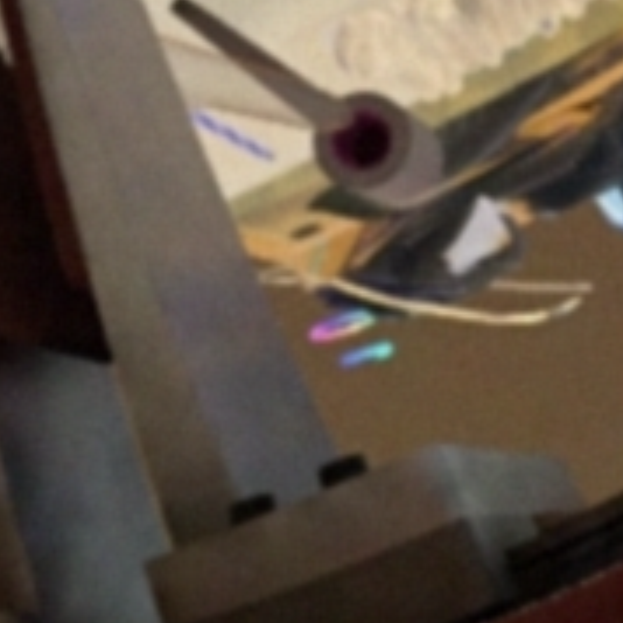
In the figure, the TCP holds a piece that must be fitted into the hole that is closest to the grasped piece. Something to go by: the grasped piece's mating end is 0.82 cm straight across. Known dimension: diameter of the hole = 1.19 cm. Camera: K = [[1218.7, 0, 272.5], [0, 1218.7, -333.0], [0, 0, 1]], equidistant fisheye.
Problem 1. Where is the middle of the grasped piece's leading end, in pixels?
(346,117)
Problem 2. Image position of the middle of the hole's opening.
(361,140)
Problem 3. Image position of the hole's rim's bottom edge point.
(362,167)
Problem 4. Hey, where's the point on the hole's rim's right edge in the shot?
(388,138)
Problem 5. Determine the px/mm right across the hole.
4.6
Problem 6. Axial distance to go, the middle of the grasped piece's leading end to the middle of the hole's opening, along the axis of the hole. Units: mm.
Can't tell exactly when looking along the axis: probably 0 to 25 mm. A look from the side would settle it.
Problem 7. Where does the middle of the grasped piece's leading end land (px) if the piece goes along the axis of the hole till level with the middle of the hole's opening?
(355,122)
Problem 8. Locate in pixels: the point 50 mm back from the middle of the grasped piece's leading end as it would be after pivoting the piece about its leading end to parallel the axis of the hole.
(277,76)
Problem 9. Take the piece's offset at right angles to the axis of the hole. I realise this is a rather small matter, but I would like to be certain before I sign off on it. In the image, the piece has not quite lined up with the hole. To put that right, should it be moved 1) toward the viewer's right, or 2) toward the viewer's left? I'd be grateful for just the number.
1
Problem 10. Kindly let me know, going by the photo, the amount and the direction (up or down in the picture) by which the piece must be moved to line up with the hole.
Down, 4.1 mm
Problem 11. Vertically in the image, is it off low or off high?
High
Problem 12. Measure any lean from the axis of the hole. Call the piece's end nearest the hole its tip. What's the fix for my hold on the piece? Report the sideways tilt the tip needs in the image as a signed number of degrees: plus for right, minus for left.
-4°
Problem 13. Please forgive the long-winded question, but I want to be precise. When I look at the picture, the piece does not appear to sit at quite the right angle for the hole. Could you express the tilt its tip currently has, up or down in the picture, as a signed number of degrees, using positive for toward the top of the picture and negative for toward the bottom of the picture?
+3°
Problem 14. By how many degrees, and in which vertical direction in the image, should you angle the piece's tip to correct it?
3° down
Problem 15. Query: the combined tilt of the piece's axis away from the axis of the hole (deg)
5 degrees
